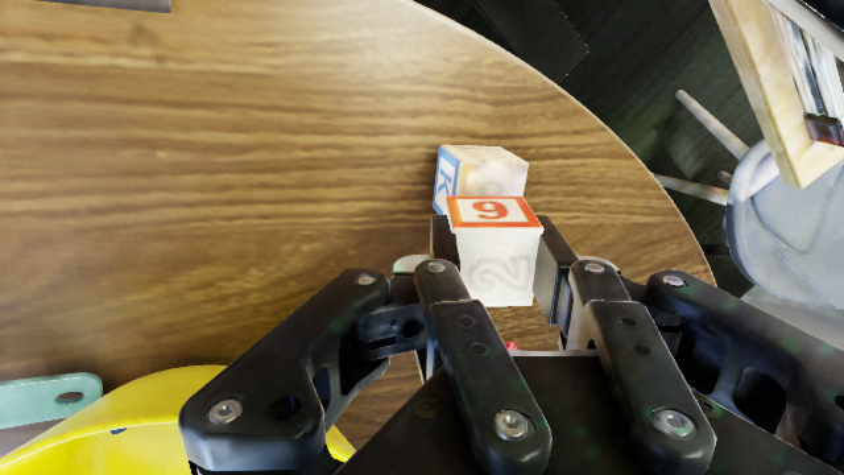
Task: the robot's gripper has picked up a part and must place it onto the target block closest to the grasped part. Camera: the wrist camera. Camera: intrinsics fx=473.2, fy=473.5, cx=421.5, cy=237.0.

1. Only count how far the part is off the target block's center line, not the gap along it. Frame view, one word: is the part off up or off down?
down

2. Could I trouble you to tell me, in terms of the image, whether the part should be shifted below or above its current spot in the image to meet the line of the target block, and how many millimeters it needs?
Above, 11.2 mm

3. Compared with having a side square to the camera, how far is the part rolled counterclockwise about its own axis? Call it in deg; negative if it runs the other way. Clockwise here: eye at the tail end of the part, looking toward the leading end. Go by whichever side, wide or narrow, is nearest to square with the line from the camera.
-22

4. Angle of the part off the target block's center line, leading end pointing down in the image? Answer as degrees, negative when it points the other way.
-1

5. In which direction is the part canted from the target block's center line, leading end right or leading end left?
right

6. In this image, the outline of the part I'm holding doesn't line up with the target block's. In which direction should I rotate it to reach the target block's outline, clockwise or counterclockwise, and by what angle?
Clockwise, 4°.

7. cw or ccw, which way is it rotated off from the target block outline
ccw
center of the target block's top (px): (489,197)
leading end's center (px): (480,231)
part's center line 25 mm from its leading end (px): (491,262)
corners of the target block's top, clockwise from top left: (459,160), (530,162), (517,231), (450,232)
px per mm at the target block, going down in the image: 2.4
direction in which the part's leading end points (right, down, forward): [-0.03, -0.43, 0.90]
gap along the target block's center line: 6.5 mm
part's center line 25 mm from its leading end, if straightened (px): (505,261)
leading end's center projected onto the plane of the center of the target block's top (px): (474,225)
